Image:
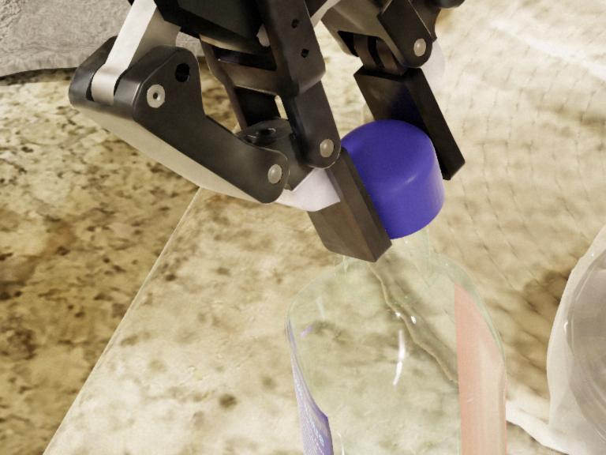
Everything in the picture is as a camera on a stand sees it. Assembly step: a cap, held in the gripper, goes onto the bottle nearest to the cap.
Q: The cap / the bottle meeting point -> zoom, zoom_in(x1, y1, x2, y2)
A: zoom_in(290, 90, 490, 290)
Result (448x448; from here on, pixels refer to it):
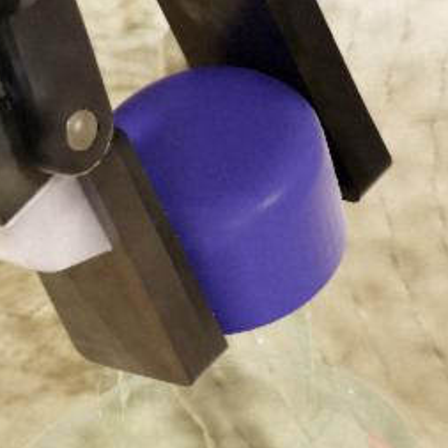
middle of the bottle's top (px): [211, 314]
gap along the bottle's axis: 9.4 mm
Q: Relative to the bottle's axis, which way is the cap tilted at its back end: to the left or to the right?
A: left
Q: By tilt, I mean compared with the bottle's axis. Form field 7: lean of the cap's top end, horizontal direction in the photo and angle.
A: Left, 7°
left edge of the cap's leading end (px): [108, 267]
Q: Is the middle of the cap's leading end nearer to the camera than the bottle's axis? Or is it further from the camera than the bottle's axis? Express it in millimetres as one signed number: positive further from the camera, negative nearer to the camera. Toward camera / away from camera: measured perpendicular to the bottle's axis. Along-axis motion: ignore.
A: +2.5
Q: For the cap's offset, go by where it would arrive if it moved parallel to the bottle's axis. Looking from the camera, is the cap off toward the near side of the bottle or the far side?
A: Far side
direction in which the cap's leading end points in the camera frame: [0.21, 0.67, 0.71]
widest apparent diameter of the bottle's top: 197 px
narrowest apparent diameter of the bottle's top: 139 px
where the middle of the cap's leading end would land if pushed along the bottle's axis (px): [231, 298]
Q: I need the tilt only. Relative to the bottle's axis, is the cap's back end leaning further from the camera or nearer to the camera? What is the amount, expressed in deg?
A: nearer, 2°
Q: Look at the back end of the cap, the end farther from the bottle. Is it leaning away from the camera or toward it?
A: Toward it
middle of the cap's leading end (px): [227, 246]
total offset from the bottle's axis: 3.8 mm
